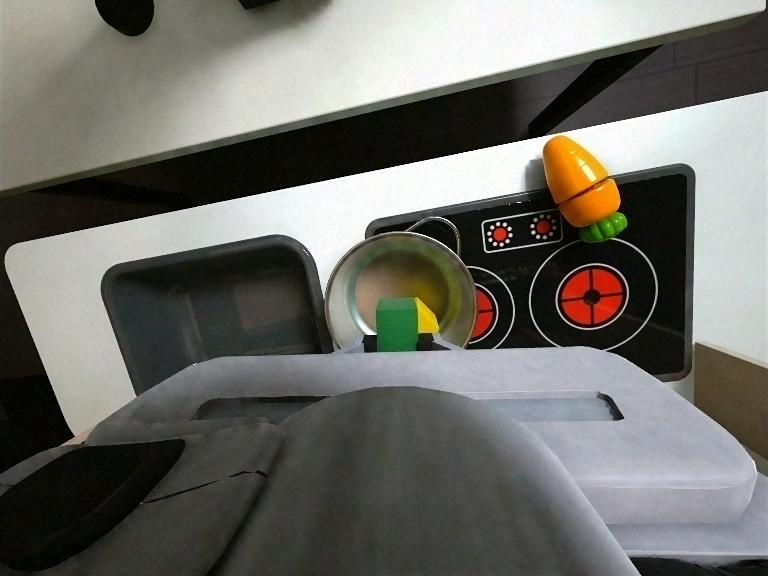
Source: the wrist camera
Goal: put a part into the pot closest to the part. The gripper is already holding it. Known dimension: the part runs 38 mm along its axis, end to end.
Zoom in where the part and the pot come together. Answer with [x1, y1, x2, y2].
[240, 150, 550, 460]
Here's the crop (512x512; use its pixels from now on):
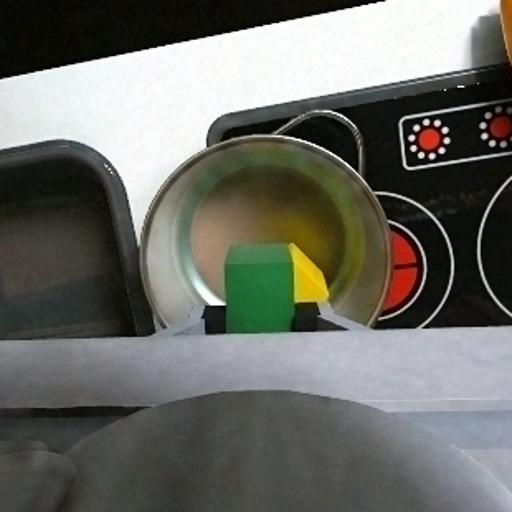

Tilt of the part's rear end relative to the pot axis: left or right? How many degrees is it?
2.7 degrees right

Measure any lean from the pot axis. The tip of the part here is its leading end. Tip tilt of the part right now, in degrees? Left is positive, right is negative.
+2.7°

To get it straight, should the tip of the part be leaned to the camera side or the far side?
Lean it 2.1° to the camera side.

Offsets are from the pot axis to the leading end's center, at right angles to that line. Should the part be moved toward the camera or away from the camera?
toward the camera

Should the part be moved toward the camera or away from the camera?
toward the camera

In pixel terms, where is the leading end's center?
[260, 283]

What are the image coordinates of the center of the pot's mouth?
[263, 264]

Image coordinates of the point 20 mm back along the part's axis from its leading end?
[260, 296]

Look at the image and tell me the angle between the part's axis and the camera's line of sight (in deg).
15.9

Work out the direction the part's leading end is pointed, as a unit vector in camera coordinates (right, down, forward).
[0.05, -0.16, 0.99]

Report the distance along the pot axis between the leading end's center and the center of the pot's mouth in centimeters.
Hard to tell from this far: roughly 0 to 1.5 cm. A closer look would settle it.

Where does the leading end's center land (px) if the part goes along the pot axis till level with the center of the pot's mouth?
[261, 279]

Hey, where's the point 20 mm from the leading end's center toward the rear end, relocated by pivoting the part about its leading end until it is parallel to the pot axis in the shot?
[257, 298]
